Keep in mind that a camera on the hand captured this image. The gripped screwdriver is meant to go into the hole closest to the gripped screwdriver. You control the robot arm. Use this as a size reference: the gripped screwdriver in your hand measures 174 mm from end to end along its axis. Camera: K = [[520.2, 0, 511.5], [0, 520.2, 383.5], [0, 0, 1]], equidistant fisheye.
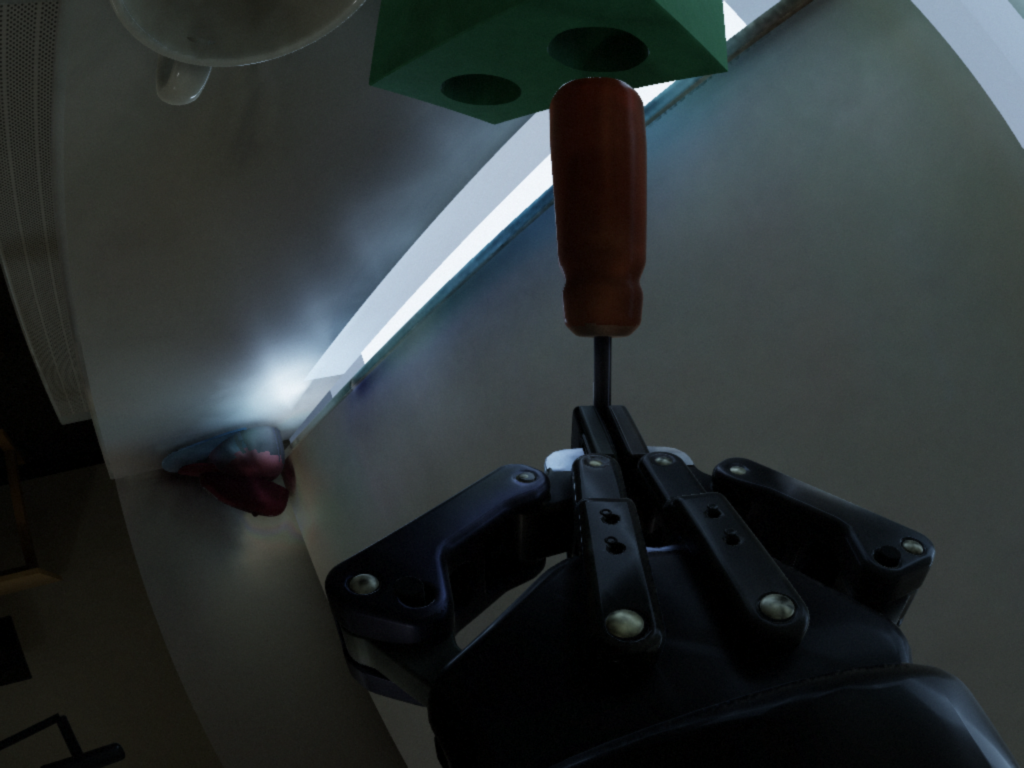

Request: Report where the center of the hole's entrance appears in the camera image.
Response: (598, 51)
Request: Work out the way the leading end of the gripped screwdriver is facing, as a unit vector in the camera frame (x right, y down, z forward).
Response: [0.00, -1.00, -0.04]
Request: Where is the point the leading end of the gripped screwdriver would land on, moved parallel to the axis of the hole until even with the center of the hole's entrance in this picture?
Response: (596, 44)
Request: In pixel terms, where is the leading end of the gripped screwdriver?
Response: (595, 95)
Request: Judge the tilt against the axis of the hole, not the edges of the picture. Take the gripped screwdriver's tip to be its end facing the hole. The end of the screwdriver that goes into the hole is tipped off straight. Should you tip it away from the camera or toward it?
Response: toward
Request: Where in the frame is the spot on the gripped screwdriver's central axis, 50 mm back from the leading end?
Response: (601, 227)
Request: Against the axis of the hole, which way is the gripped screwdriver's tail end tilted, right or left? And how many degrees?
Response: right, 4°
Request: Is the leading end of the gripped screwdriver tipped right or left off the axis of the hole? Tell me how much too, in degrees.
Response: left, 4°
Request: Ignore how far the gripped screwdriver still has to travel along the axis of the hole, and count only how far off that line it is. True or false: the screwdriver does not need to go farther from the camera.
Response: False
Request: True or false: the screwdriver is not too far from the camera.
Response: True
